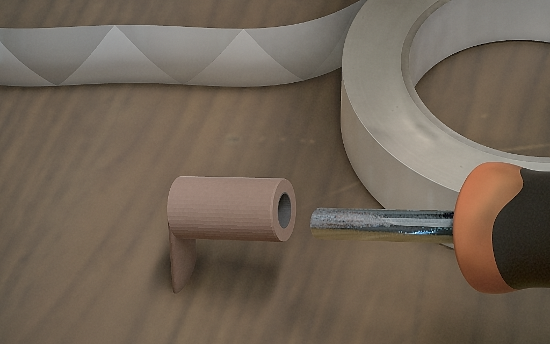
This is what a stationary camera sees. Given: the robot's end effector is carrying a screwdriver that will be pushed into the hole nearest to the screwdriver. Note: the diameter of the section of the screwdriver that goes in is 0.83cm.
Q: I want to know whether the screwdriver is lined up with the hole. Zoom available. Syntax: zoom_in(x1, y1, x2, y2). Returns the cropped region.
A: zoom_in(230, 80, 460, 310)
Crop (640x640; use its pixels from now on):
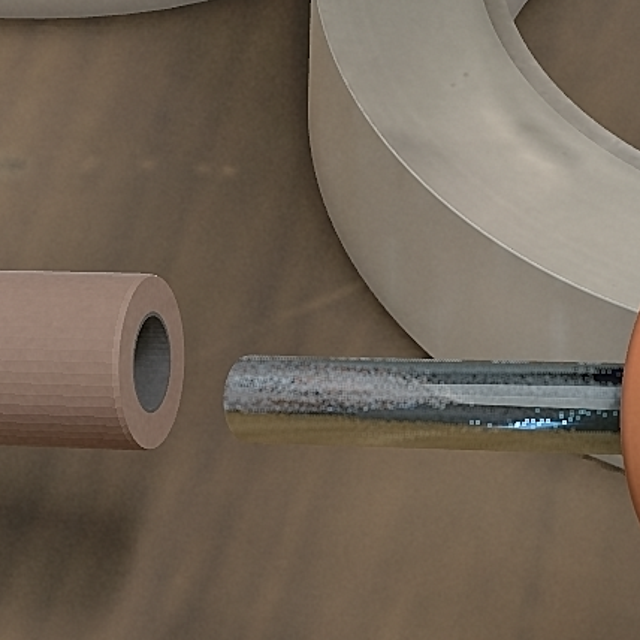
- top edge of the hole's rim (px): [153, 315]
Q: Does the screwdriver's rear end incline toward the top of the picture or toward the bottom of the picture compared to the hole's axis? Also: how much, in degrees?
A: 0°
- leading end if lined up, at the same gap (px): [269, 365]
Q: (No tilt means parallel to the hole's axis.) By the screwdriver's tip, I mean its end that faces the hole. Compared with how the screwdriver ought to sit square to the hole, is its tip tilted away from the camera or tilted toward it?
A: Away from the camera
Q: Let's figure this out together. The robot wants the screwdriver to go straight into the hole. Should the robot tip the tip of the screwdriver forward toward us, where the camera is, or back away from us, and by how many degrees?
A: Forward toward us, 13 degrees.
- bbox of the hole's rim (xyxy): [134, 315, 169, 408]
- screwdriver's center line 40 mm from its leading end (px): [612, 408]
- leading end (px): [247, 398]
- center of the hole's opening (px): [151, 362]
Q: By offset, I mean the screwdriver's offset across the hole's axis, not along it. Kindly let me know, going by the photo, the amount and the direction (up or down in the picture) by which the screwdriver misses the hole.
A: Down, 3 mm
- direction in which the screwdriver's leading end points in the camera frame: [-0.81, 0.00, 0.58]
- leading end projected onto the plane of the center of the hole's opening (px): [128, 395]
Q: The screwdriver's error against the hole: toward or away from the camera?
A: Toward
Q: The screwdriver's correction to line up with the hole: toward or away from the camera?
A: Away
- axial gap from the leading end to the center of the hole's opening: 12 mm
